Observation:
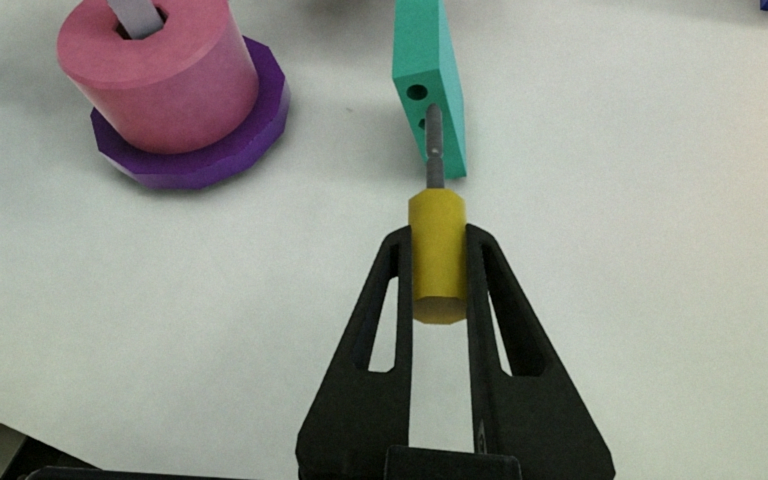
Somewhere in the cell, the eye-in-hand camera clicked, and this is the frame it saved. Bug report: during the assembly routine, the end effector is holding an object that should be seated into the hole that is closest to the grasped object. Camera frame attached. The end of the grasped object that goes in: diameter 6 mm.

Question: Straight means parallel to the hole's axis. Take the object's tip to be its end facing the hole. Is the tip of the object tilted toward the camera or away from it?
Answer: away
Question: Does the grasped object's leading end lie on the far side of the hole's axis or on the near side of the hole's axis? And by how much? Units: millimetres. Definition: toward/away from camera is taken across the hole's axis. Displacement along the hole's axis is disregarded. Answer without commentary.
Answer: near side, 0.2 mm
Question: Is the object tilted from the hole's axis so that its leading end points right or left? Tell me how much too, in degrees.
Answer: left, 1°
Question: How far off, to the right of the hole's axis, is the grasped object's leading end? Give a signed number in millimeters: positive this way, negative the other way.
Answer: 6.0
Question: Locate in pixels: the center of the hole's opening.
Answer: [417, 92]
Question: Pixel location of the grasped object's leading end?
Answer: [433, 106]
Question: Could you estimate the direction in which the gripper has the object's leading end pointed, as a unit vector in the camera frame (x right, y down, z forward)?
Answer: [0.05, -0.82, 0.57]
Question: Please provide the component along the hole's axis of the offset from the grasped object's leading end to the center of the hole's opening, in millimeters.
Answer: 7.2 mm
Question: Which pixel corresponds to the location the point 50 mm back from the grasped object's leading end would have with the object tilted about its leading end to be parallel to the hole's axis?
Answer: [433, 224]
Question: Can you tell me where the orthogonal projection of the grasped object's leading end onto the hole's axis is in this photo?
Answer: [416, 107]
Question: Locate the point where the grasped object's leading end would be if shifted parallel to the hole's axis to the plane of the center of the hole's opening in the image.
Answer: [433, 91]
